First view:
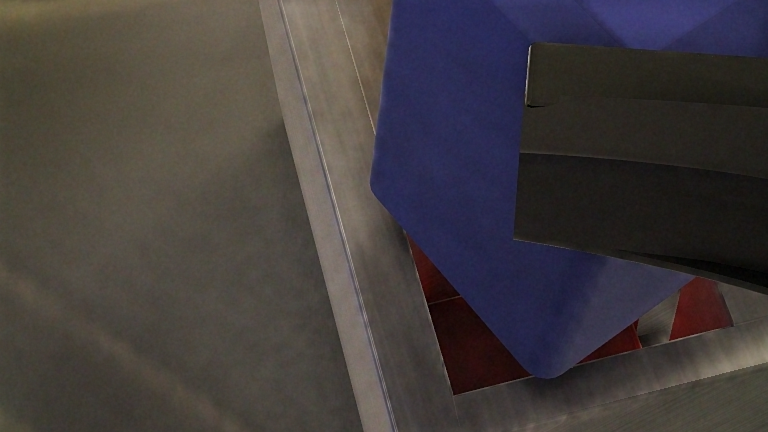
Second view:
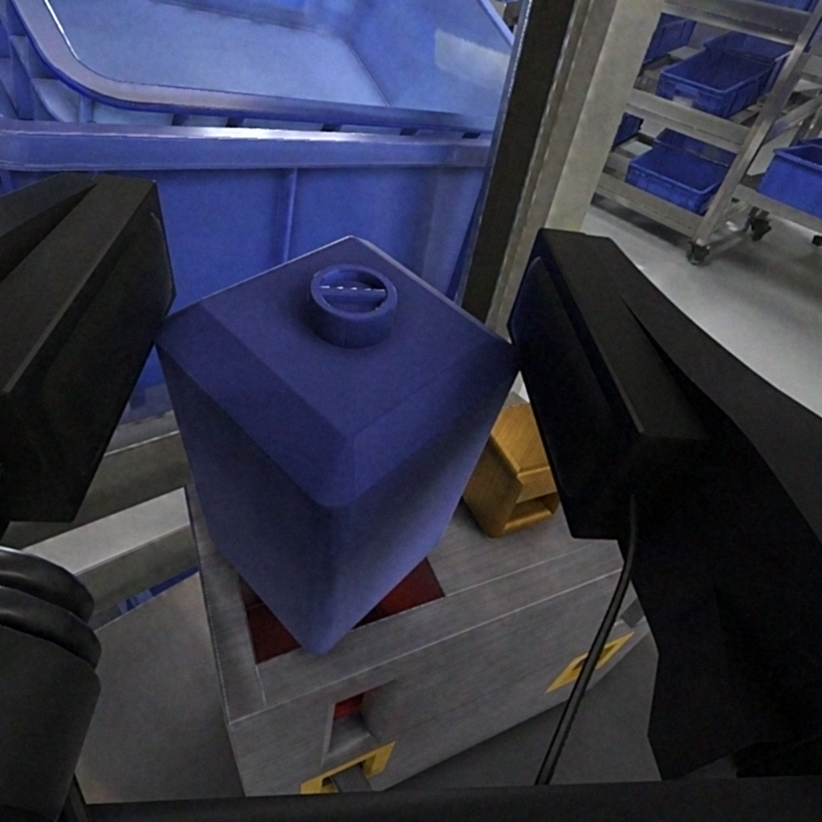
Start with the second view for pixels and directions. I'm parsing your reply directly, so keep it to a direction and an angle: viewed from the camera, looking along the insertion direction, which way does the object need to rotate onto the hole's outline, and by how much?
clockwise 24°
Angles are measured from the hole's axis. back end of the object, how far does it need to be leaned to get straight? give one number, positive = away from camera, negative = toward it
+7°
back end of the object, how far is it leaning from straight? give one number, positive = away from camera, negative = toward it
-7°
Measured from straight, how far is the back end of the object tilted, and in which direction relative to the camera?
7°, toward the camera
